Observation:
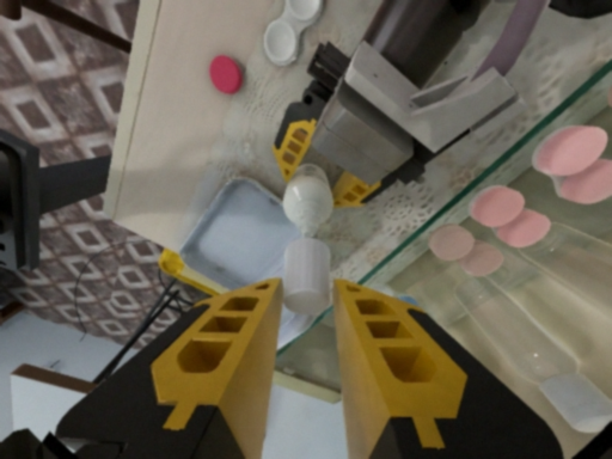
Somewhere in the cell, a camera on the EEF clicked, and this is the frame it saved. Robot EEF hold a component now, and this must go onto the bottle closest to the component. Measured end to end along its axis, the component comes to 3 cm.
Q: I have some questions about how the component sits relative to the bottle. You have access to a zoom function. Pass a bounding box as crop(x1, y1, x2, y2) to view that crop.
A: crop(230, 190, 350, 310)
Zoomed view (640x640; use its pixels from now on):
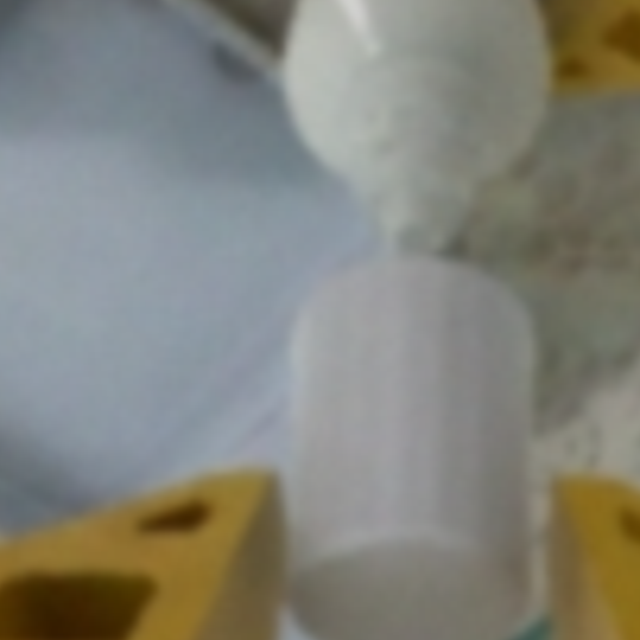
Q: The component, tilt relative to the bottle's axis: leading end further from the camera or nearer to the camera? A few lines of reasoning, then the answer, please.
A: Leading end at [413, 342]
30 mm back along its center line: [407, 610]
If it were straight, that would be at [405, 574]
The difference has a component of 39.8 px further from the camera
At about 8.73 px/mm, that's 39.8 / 8.73 = 4.6 mm
Its tail end leans asin(4.6 / 30) = 9° that way, so its leading end points nearer to the camera
=> nearer
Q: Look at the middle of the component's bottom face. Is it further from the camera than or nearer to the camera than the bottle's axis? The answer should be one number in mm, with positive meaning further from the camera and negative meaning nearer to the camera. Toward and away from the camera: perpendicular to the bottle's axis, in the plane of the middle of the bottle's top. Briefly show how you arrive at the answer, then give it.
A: Leading end at [413, 342], bottle at [414, 239]
Gap along the axis ≈ 23.3 mm
Pushed straight on, it lands at [416, 227]
Its miss has a component of 11.6 px nearer to the camera
Scale that way ≈ 7.02 px/mm
Offset = 11.6 / 7.02 = 1.7 mm
=> -1.7
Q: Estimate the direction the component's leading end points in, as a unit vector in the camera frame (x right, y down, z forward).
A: [0.02, -0.62, 0.78]
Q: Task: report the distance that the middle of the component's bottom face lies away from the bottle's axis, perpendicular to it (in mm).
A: 1.7 mm
